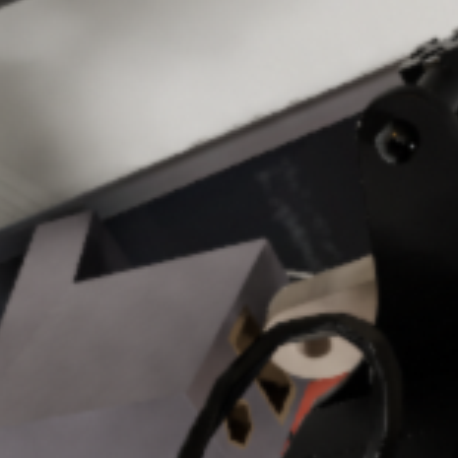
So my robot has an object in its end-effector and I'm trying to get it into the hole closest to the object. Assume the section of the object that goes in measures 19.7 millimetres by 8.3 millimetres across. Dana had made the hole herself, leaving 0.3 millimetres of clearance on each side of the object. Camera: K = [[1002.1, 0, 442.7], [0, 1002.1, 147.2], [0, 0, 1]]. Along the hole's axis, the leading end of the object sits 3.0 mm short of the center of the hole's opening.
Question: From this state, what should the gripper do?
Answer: Swing the object's rear end 8.9 degrees down in the image, pivoting on its leading end. Turn it 4.1 degrees clockwise, as seen from its rear end. Move the object 3.4 mm down in the image. Then guide it straight in.
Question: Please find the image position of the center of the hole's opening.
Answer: [264, 365]
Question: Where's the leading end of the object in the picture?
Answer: [273, 345]
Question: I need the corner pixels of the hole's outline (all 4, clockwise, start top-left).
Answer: [248, 312], [291, 385], [279, 416], [234, 342]
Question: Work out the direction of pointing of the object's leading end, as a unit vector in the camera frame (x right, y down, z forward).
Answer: [-0.88, 0.38, 0.28]
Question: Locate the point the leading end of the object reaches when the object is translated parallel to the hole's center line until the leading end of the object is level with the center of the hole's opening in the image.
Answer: [260, 348]
